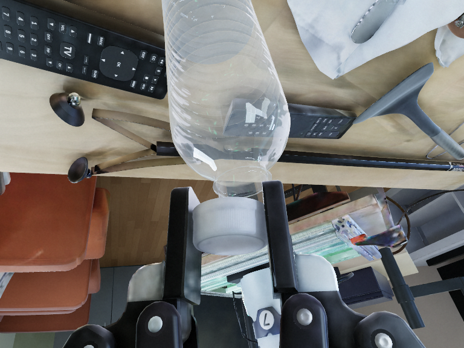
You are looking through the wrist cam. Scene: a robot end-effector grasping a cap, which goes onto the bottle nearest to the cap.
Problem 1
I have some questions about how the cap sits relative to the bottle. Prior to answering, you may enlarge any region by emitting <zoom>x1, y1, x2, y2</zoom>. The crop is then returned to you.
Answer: <zoom>140, 60, 340, 260</zoom>
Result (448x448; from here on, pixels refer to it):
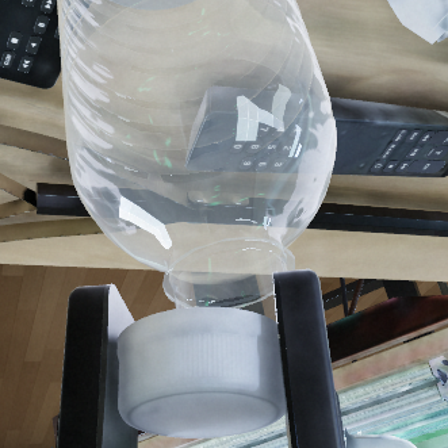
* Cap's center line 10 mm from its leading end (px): (204, 403)
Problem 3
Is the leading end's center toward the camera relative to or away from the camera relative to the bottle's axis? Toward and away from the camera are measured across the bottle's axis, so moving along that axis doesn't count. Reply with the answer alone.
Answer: Toward
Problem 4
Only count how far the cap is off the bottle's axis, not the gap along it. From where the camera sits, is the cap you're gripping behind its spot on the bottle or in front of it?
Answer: In front
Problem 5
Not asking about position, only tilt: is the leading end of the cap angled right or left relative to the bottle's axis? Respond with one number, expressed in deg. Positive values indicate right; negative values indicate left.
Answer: 7.2
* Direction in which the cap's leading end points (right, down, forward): [-0.03, -0.86, 0.51]
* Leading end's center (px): (202, 344)
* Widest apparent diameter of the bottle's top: 135 px
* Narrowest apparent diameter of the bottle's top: 66 px
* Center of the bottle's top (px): (230, 281)
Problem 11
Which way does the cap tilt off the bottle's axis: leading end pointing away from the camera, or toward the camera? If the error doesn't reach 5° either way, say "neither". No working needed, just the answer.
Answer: neither
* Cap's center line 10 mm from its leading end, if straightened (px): (212, 401)
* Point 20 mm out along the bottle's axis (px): (248, 372)
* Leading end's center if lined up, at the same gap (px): (249, 375)
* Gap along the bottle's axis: 20.5 mm
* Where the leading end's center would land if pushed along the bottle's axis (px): (185, 241)
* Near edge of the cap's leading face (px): (192, 306)
